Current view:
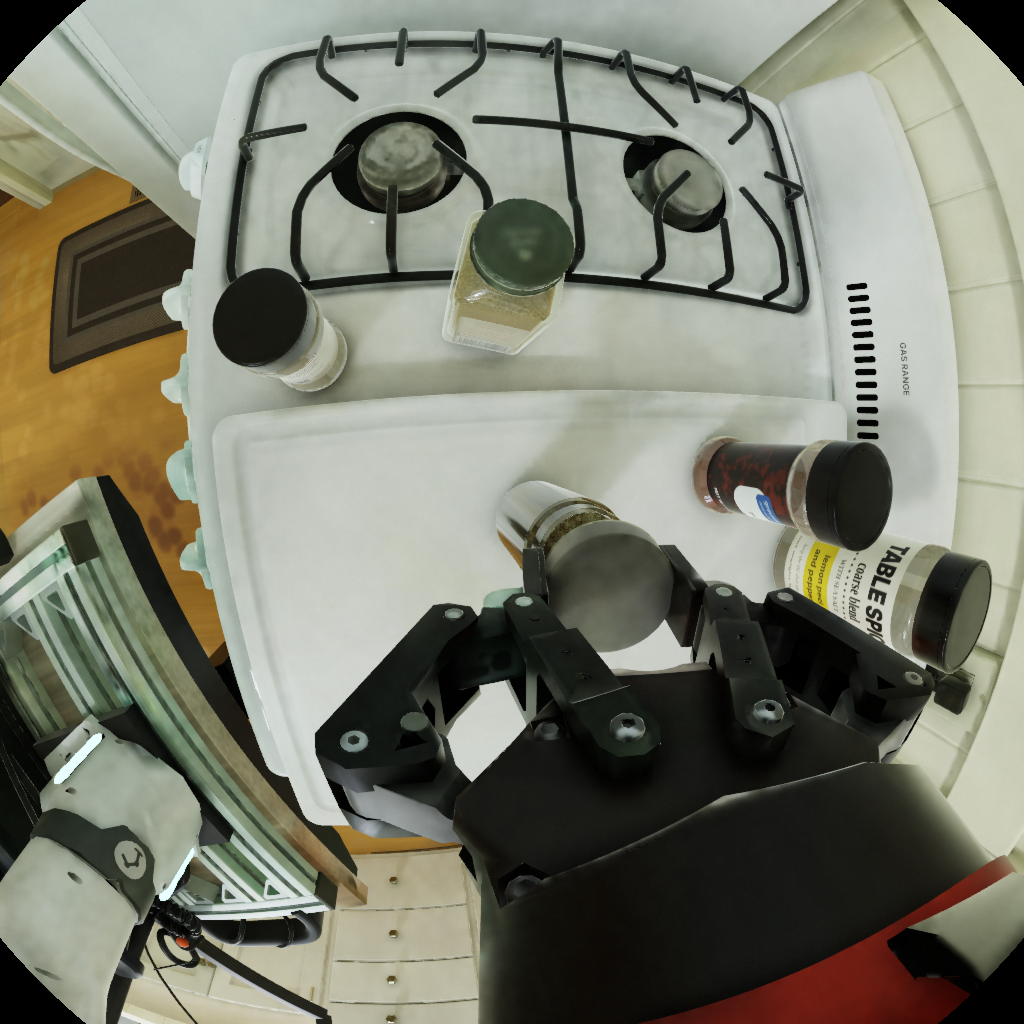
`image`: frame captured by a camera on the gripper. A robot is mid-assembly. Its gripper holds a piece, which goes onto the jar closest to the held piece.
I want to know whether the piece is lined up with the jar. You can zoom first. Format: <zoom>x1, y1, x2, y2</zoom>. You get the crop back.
<zoom>460, 490, 690, 720</zoom>
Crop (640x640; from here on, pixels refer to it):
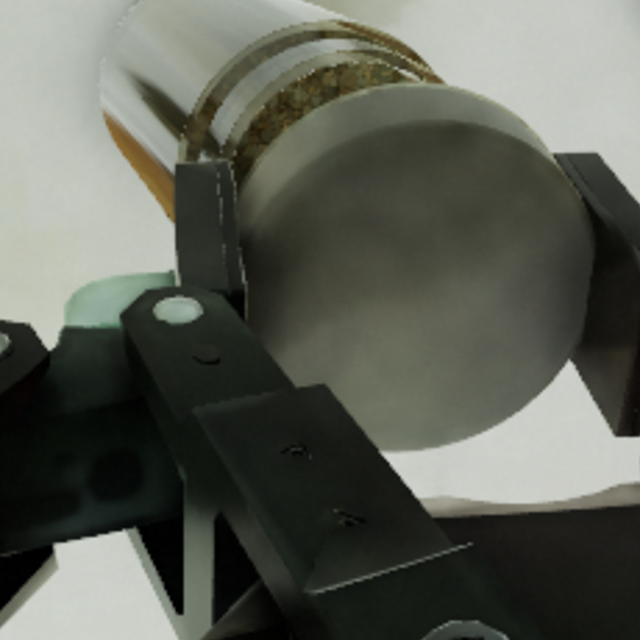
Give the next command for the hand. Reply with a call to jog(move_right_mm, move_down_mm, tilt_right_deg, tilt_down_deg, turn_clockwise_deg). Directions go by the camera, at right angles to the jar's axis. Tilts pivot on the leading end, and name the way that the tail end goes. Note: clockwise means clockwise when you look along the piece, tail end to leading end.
jog(-1.7, -4.2, 10, -9, 0)
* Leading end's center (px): (399, 250)
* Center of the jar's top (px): (354, 193)
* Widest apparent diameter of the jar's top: 289 px
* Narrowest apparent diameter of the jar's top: 259 px
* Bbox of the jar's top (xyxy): [214, 50, 483, 329]
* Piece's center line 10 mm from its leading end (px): (415, 286)
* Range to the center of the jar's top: 17.3 cm
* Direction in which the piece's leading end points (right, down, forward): [0.00, -0.31, 0.95]
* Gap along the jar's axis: 13.0 mm
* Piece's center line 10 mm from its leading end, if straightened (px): (430, 274)
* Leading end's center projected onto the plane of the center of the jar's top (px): (364, 222)
